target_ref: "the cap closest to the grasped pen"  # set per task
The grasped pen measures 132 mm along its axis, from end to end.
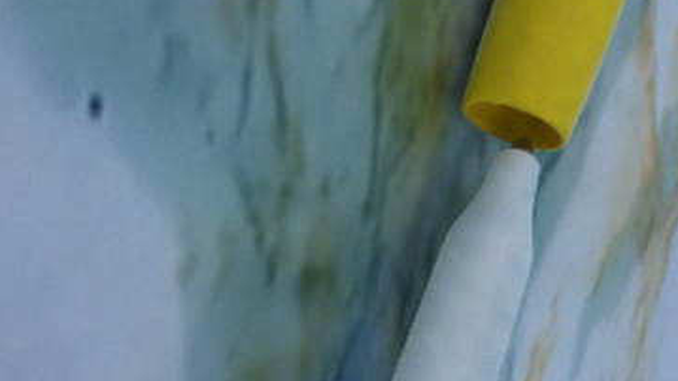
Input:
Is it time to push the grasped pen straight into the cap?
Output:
No. Swing the grasped pen's back end 11° away from the viewer, pivoting on its leading end. Shift the grasped pen 2 mm to the left. Then slide it straight in.

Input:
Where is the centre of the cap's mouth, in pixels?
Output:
(513, 126)

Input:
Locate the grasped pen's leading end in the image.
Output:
(526, 138)

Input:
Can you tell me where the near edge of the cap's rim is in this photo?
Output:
(519, 109)

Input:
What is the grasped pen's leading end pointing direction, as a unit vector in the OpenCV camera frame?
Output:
[0.30, -0.86, 0.41]

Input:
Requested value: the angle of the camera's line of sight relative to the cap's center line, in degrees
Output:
71

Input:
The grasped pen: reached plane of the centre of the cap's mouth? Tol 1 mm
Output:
Yes

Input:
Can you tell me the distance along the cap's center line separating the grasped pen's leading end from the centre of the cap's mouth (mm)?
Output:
1

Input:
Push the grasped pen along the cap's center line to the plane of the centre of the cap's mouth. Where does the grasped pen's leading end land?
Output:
(528, 132)

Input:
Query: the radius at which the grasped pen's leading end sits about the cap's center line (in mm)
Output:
2
